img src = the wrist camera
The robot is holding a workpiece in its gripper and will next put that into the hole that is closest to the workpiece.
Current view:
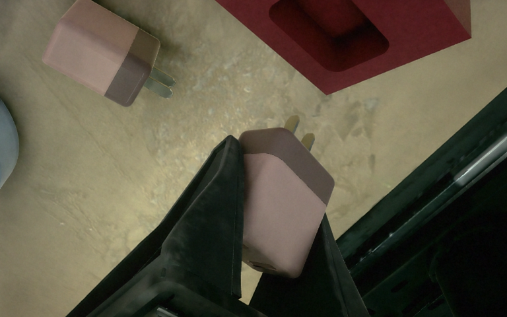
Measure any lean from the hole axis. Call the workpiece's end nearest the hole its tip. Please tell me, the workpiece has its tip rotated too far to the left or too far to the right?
Too far to the right.
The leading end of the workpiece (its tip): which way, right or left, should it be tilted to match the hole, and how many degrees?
Left, 11.3°
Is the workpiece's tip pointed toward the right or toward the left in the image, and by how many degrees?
Toward the right, 11.3°
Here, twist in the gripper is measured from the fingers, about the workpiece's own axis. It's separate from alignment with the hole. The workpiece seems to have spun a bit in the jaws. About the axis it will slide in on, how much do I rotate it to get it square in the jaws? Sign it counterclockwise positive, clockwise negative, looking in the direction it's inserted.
11.7°
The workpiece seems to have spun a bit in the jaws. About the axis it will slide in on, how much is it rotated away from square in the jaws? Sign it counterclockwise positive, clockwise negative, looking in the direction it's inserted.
-11.7°
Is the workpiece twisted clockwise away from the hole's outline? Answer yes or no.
Yes
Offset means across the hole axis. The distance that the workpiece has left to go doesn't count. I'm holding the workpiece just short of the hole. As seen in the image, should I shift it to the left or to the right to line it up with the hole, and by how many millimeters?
To the right, 4.4 mm
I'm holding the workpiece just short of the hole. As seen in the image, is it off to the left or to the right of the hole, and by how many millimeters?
To the left, 4.4 mm
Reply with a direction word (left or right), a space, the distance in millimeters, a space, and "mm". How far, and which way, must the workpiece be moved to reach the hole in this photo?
right 4.4 mm
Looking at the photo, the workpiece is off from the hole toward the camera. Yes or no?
No
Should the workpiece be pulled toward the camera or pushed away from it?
pulled
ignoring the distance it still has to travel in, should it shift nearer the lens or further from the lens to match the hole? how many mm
nearer the lens, 31.5 mm
